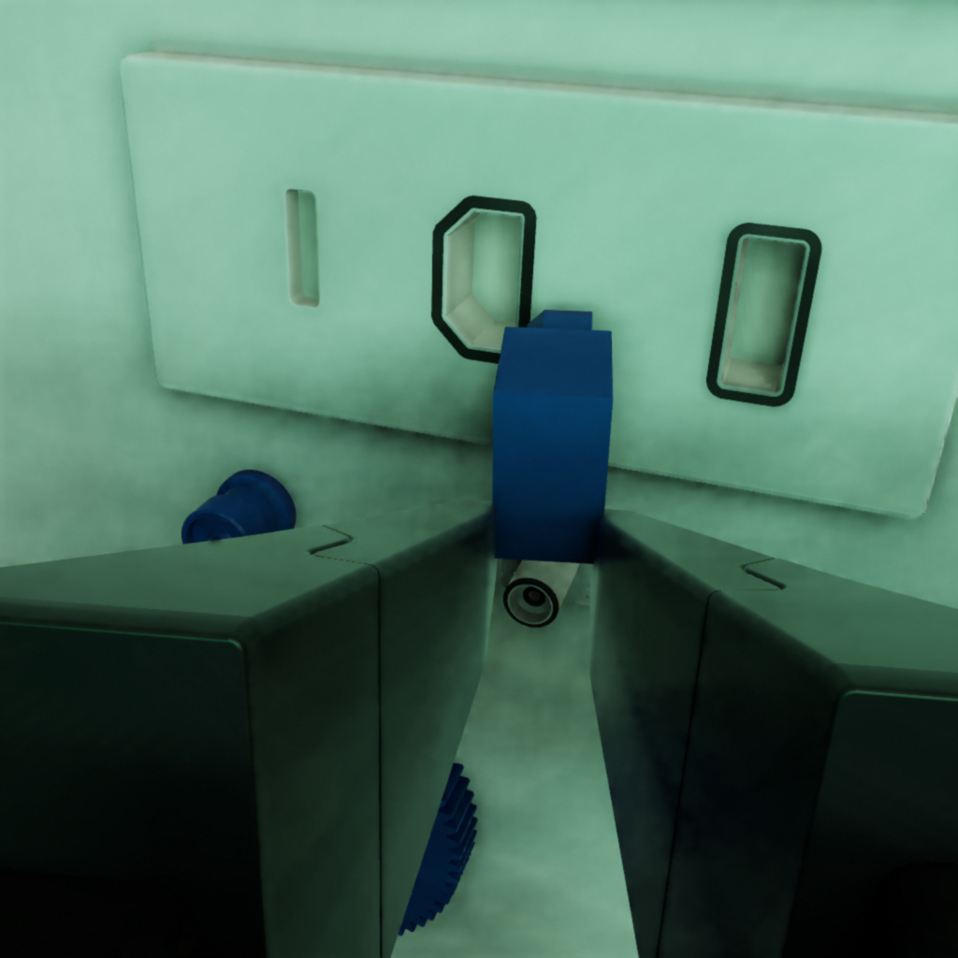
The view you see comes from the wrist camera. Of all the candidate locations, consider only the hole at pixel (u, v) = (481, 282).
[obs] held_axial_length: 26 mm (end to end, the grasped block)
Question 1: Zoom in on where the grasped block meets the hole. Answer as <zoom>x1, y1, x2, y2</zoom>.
<zoom>400, 120, 800, 520</zoom>
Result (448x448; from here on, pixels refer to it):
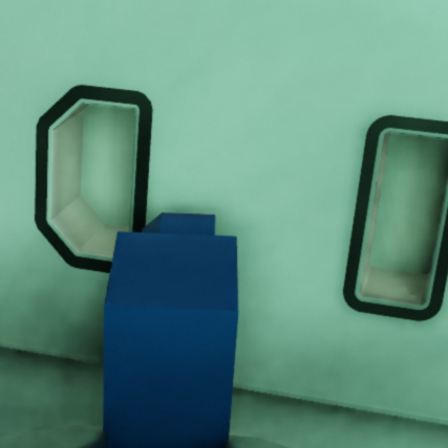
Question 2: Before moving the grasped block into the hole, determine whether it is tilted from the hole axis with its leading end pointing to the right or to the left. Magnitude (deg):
13° left
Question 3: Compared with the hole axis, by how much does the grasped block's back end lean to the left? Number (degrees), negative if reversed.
-13
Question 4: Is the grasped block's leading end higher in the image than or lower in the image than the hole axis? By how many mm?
7.7 mm lower
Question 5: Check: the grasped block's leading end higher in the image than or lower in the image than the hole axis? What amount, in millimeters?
7.7 mm lower
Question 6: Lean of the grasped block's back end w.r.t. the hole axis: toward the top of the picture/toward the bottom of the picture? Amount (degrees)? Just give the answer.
6° down
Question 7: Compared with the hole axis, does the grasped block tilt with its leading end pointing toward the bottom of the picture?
no
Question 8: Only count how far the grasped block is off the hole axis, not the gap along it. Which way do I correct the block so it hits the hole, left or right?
left
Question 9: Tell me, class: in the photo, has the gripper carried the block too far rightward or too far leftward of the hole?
It has carried it too far rightward.
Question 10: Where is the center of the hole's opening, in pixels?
(90, 181)
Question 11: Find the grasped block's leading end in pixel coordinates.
(176, 280)
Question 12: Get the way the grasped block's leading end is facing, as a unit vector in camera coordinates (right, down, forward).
[0.10, -0.54, 0.83]
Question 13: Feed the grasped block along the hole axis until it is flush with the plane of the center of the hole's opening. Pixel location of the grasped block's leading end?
(196, 253)
